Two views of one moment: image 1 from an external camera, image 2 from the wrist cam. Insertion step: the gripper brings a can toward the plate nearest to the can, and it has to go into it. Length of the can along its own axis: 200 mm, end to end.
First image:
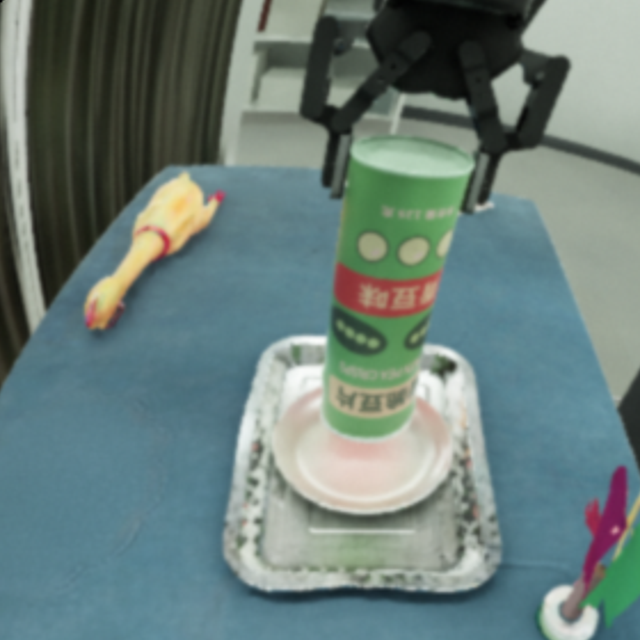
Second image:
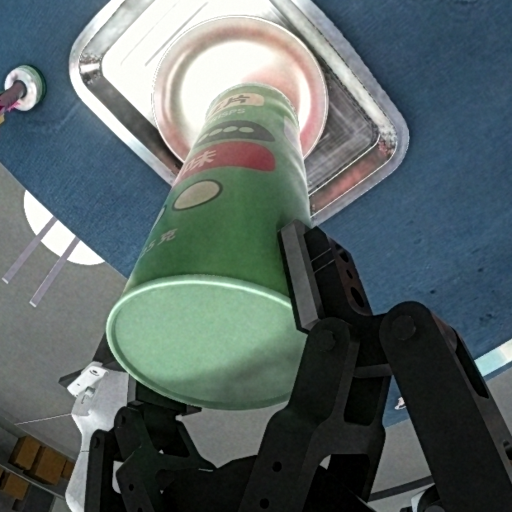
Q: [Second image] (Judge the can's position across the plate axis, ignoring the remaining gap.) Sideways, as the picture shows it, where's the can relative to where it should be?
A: Too far right

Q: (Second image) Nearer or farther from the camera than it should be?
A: farther

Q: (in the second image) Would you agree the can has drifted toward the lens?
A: No
